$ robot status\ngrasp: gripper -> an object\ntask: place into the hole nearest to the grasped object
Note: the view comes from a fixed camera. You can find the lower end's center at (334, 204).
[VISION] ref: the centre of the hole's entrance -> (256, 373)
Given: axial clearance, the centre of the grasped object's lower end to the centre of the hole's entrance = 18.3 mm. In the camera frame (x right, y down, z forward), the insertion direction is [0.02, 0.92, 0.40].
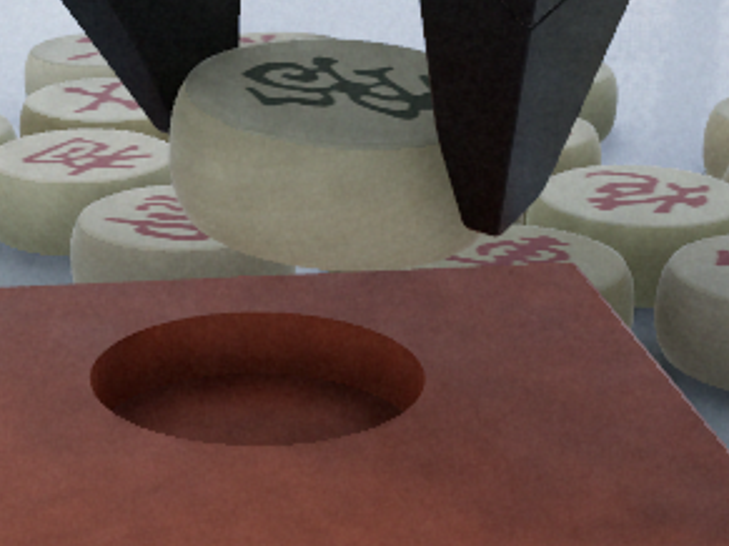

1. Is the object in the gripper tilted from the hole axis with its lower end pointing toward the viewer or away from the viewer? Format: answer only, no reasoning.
away
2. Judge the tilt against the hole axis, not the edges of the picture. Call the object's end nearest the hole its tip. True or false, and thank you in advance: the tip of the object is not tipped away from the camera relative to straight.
False
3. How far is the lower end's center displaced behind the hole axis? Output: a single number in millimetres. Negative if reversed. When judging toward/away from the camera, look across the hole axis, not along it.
4.6
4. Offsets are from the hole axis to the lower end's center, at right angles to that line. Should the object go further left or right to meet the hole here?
left
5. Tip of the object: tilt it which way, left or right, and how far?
3° to the right
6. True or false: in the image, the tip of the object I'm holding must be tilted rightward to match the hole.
True
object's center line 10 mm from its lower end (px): (341, 118)
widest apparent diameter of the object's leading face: 322 px
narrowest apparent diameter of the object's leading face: 128 px
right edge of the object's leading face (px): (495, 212)
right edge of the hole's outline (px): (425, 375)
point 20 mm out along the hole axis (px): (257, 202)
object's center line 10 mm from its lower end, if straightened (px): (336, 115)
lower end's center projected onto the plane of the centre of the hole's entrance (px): (331, 357)
